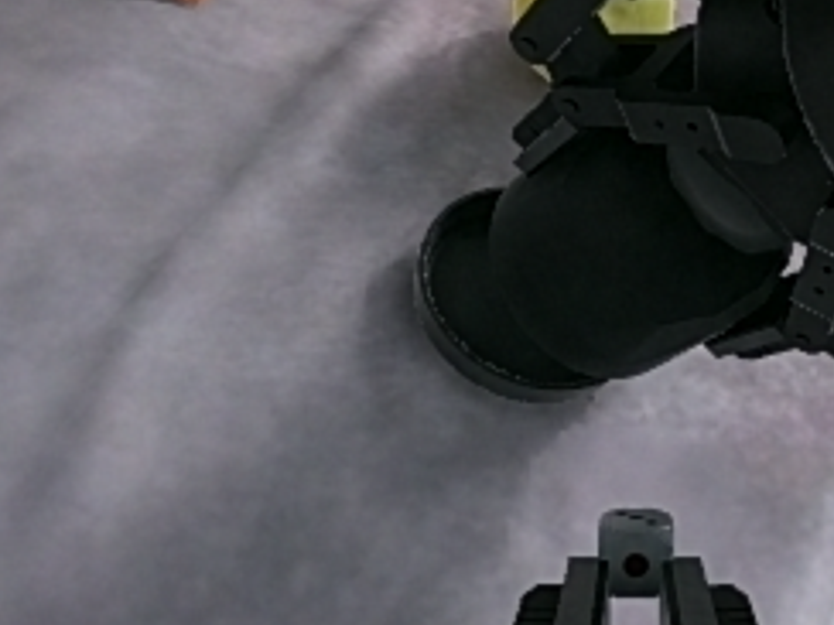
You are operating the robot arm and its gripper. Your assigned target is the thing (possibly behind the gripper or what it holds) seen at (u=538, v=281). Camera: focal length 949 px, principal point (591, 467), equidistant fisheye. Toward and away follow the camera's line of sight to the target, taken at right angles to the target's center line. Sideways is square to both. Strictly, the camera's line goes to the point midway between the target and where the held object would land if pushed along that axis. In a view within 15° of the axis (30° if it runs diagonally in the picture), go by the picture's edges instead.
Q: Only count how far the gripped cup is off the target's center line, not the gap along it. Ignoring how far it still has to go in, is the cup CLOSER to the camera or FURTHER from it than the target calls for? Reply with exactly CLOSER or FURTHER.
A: CLOSER
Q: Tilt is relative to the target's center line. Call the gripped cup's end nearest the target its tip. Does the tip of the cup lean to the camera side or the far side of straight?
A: It leans to the far side, by 3°.
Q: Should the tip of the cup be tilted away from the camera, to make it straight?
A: No
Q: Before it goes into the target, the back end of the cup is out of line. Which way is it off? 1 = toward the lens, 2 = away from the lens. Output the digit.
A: 1
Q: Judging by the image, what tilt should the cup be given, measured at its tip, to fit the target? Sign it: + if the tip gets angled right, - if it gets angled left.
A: 14°
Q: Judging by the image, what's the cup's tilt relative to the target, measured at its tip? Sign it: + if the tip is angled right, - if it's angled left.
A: -14°
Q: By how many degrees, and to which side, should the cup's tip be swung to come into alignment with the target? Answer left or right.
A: 14 degrees, right
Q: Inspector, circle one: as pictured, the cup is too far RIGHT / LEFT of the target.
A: Right
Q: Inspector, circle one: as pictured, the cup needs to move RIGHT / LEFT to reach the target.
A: Left
